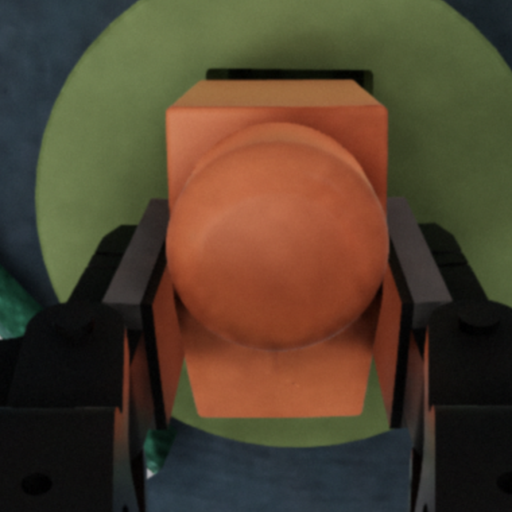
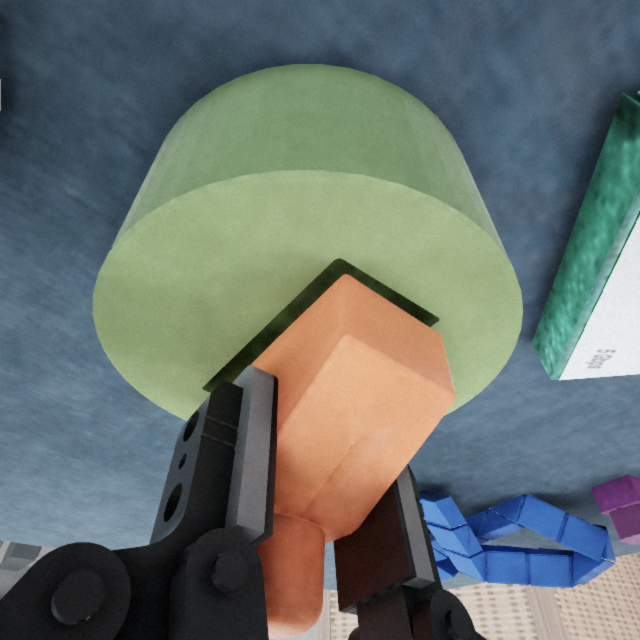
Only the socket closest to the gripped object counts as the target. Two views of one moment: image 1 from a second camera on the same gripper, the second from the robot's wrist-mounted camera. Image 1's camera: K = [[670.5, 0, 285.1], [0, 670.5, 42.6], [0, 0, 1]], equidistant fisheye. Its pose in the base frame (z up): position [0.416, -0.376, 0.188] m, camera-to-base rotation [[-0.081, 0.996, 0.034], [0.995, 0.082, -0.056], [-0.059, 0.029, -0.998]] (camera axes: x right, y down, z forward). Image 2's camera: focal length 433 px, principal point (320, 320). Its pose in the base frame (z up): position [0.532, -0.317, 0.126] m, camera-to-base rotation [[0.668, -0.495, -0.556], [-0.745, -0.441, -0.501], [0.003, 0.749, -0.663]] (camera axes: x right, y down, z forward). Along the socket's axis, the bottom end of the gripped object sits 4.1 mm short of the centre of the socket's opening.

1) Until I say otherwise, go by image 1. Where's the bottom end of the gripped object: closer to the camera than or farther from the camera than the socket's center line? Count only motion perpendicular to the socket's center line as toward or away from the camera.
farther
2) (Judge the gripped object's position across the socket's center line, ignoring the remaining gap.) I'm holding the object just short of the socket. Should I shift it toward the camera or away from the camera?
I should shift it toward the camera.
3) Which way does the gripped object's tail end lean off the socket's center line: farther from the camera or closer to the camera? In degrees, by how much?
farther, 0.4°
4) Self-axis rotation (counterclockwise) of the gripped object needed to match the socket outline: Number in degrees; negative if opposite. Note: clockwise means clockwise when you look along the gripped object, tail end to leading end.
-0.6
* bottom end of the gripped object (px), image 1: (279, 236)
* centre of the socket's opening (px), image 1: (288, 228)
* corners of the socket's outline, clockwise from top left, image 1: (205, 68), (373, 69), (364, 367), (212, 363)
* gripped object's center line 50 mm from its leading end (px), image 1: (274, 359)
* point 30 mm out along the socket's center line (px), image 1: (278, 282)
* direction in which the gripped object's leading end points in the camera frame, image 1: [0.00, -0.05, 1.00]
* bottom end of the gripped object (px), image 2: (315, 370)
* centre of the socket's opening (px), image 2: (309, 357)
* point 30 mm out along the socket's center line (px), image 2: (307, 462)
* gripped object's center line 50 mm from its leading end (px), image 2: (305, 579)
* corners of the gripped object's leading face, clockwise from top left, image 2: (210, 401), (344, 271), (444, 333), (296, 435)
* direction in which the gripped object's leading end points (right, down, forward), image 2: [0.03, -0.72, 0.70]
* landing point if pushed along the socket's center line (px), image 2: (315, 358)
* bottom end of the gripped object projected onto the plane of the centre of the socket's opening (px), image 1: (280, 230)
